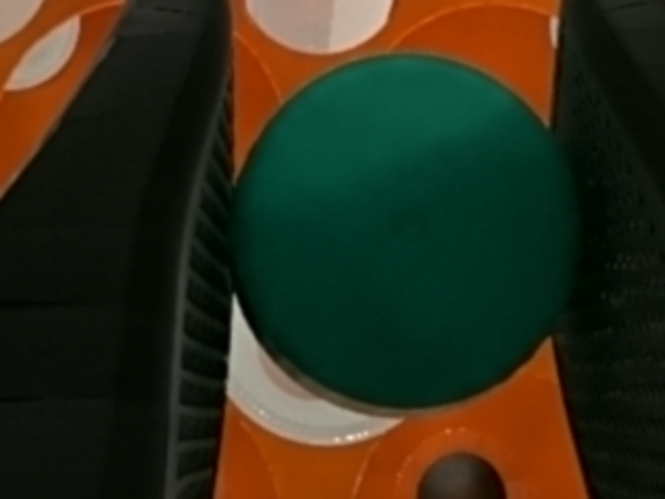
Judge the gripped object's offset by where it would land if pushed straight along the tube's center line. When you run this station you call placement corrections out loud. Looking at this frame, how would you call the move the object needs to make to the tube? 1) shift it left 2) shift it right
1
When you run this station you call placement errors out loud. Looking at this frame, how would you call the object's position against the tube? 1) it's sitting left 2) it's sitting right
2
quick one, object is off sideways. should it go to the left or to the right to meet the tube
to the left
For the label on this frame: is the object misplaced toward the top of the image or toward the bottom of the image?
Top
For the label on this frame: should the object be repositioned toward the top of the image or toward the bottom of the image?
Bottom
